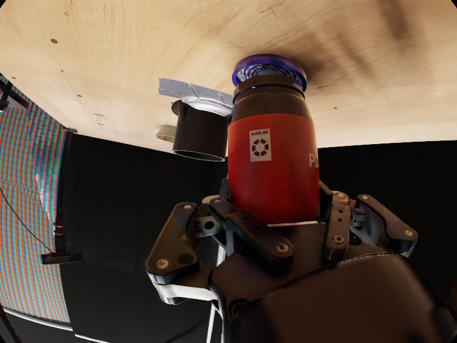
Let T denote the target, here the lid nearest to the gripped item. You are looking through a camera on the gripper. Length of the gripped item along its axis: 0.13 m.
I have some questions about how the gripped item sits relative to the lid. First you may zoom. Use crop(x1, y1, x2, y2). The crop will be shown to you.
crop(150, 0, 410, 260)
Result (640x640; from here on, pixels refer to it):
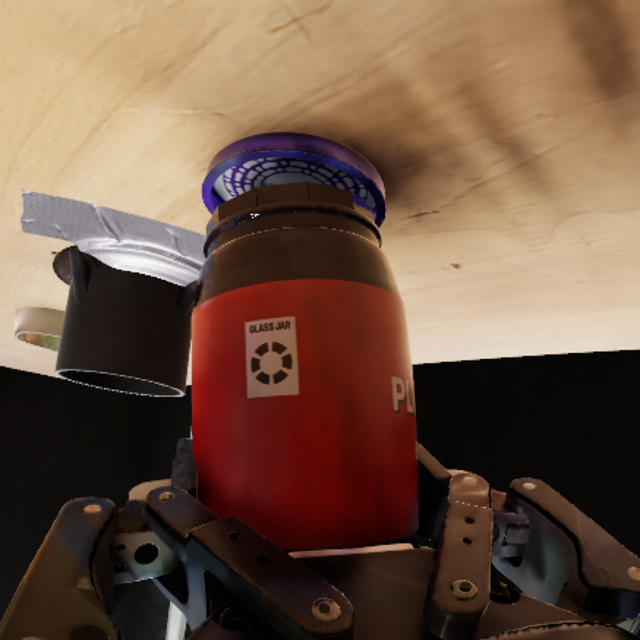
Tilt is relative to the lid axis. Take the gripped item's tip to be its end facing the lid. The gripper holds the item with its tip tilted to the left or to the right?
The tip is tilted to the left.
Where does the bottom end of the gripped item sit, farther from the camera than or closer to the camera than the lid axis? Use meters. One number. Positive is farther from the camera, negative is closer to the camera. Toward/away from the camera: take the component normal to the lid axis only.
+0.0008
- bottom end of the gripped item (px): [290, 225]
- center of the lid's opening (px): [293, 206]
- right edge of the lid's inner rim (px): [375, 218]
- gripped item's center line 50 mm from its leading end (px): [300, 361]
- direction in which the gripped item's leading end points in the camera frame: [-0.02, -1.00, 0.09]
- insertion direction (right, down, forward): [0.15, -0.99, 0.07]
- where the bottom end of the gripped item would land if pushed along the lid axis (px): [291, 207]
